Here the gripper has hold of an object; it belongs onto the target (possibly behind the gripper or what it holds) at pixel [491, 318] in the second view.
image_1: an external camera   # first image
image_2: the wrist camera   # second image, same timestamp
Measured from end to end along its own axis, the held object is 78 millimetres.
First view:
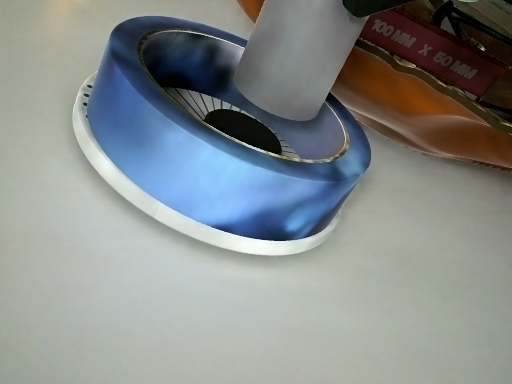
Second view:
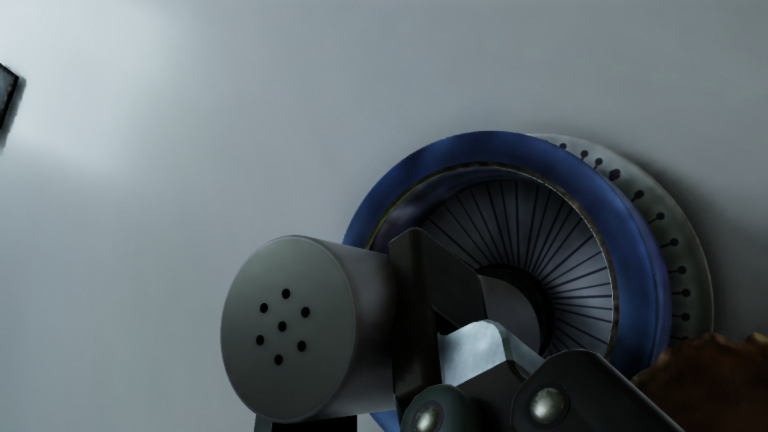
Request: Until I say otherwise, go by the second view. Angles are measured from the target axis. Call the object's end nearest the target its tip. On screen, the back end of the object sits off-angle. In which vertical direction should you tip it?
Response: Down
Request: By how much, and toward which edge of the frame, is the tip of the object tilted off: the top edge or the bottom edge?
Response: 4° toward the bottom edge
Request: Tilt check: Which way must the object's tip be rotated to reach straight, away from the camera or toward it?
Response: The tip must be rotated 3° away from the camera.
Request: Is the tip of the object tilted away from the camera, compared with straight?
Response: No
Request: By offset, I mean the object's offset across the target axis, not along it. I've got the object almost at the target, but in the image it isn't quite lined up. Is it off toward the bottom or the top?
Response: bottom
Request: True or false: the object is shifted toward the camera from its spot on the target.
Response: True
